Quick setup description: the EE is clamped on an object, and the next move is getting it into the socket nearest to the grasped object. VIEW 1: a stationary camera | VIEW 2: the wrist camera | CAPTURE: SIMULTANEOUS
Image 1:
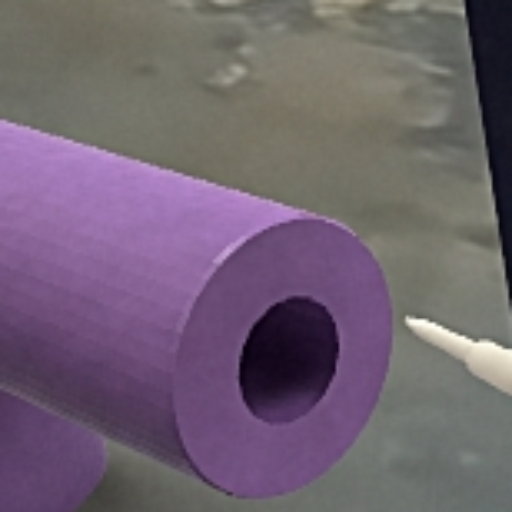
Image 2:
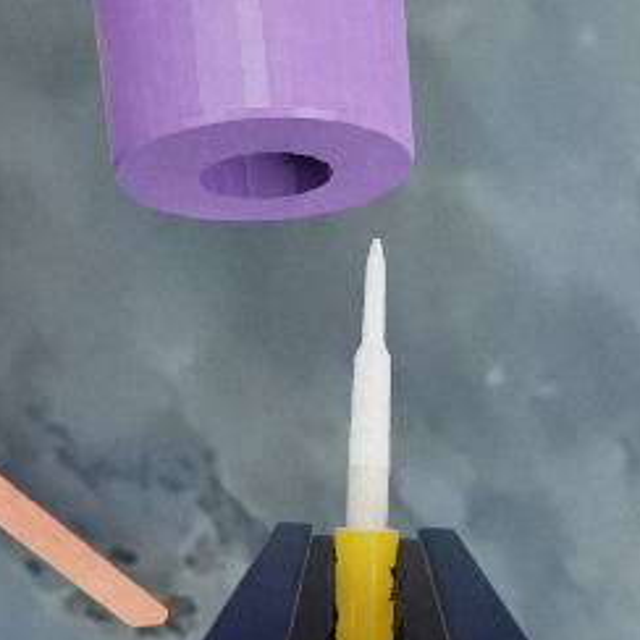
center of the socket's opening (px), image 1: (290, 361)
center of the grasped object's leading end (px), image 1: (407, 320)
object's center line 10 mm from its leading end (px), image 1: (480, 357)
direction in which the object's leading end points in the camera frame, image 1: [-0.70, -0.37, 0.62]
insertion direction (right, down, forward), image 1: [-0.77, -0.29, 0.57]
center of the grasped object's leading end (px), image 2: (376, 239)
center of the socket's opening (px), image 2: (266, 177)
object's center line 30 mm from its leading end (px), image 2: (365, 570)
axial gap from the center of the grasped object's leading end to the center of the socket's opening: 6.0 mm
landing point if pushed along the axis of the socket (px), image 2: (371, 168)
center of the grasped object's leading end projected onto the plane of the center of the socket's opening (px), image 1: (361, 305)

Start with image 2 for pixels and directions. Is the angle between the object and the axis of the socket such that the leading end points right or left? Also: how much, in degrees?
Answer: right, 7°

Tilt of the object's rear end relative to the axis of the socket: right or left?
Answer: left

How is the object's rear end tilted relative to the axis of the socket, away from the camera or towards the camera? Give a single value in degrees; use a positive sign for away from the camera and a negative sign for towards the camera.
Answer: 1

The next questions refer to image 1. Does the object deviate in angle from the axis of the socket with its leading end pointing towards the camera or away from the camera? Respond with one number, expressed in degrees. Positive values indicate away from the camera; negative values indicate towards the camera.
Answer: 4

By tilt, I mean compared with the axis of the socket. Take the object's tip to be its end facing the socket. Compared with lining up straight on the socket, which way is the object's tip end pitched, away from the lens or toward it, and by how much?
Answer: Away from the lens, 4°

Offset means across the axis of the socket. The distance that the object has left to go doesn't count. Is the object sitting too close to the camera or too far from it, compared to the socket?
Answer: Too far
